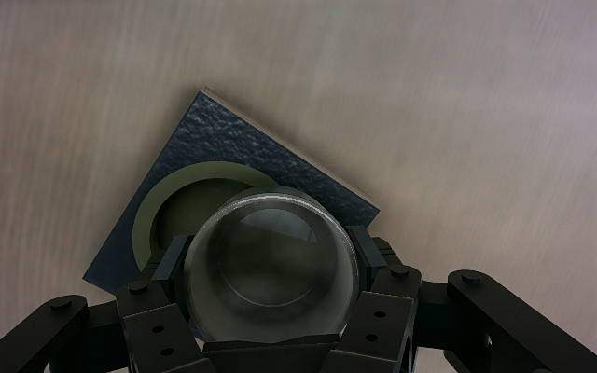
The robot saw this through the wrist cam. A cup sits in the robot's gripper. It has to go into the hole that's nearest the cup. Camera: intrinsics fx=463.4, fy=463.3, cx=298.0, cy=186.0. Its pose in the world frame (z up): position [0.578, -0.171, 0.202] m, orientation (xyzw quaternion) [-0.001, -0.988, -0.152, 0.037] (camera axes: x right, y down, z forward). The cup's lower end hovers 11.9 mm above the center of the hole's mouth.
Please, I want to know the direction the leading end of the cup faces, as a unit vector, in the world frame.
[-0.02, 0.21, -0.98]

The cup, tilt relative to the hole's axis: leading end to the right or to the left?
right

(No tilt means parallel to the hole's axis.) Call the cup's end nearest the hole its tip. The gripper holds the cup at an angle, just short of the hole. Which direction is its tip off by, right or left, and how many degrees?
Right, 2 degrees

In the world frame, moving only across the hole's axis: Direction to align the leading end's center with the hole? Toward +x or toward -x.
+x

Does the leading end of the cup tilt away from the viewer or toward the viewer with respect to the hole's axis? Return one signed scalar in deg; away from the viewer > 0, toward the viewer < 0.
12

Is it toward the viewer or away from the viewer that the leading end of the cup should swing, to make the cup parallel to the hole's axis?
toward

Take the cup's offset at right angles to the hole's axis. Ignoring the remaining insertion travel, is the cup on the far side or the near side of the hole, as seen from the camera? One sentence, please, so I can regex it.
It is on the near side.

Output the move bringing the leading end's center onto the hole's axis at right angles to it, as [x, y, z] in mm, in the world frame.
[21.7, 0.9, 0.0]

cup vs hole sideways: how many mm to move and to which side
21.5 mm, left

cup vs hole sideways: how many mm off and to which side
21.5 mm, right

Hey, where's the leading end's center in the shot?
[272, 253]

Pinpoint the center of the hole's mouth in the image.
[220, 244]

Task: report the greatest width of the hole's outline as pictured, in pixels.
139 px

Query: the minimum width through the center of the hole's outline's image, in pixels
126 px

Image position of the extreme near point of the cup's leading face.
[278, 184]

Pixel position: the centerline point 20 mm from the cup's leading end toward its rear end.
[272, 266]

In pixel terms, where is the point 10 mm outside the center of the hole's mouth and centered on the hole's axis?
[217, 254]

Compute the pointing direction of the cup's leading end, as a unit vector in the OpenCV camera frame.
[-0.06, -0.09, 0.99]

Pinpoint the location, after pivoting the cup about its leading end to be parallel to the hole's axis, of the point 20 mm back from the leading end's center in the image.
[273, 277]

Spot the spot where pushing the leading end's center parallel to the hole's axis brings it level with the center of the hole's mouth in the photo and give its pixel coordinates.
[271, 241]
